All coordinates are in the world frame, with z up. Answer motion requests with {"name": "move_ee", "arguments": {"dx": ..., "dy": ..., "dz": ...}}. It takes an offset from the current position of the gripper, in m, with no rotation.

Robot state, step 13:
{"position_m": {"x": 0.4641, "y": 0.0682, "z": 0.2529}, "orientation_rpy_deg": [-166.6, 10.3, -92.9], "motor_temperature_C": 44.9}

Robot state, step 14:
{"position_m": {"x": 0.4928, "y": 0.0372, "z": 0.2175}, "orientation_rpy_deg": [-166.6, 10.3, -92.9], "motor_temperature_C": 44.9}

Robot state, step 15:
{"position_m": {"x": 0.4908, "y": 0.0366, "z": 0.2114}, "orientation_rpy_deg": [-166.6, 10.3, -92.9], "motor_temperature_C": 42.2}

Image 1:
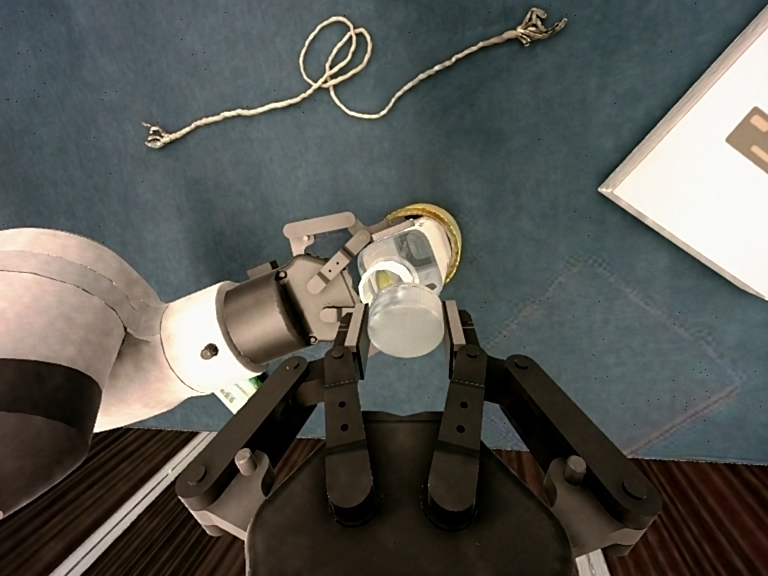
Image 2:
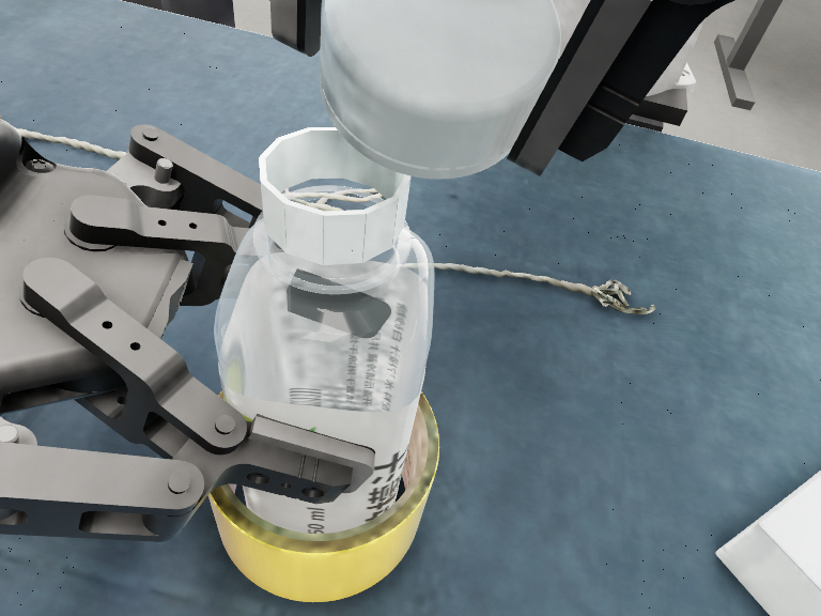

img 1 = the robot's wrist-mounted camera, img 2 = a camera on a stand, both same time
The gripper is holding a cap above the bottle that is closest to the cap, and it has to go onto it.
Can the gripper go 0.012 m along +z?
{"name": "move_ee", "arguments": {"dx": 0.0000, "dy": 0.0000, "dz": 0.0120}}
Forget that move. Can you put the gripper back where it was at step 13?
{"name": "move_ee", "arguments": {"dx": -0.0267, "dy": 0.0316, "dz": 0.0415}}
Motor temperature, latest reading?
42.2 C
